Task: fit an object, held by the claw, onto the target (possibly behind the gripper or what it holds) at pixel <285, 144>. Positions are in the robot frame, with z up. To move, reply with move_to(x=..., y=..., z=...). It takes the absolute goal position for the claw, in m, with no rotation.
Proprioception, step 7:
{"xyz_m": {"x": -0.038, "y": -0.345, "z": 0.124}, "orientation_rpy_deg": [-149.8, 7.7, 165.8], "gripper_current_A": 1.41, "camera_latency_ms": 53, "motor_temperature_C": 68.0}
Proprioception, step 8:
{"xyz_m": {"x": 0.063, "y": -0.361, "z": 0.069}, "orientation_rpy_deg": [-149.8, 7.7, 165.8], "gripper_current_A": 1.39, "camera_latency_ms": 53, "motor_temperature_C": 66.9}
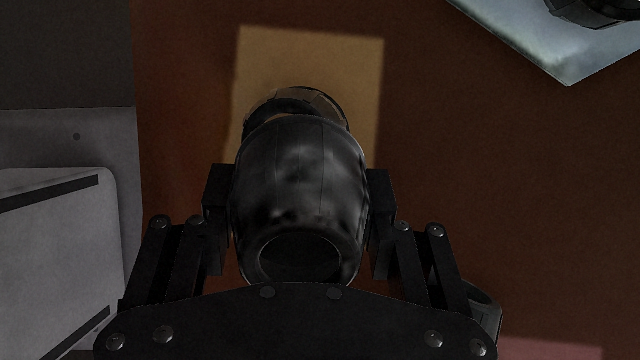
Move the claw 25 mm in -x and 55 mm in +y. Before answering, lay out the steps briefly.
Now at {"x": 0.063, "y": -0.361, "z": 0.069}
Move by {"x": -0.025, "y": 0.055, "z": 0.000}
x: 0.063 - 0.025 = 0.038
y: -0.361 + 0.055 = -0.306
z: 0.069 + 0.000 = 0.069
Final answer: move_to(x=0.038, y=-0.306, z=0.069)

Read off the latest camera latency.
53 ms
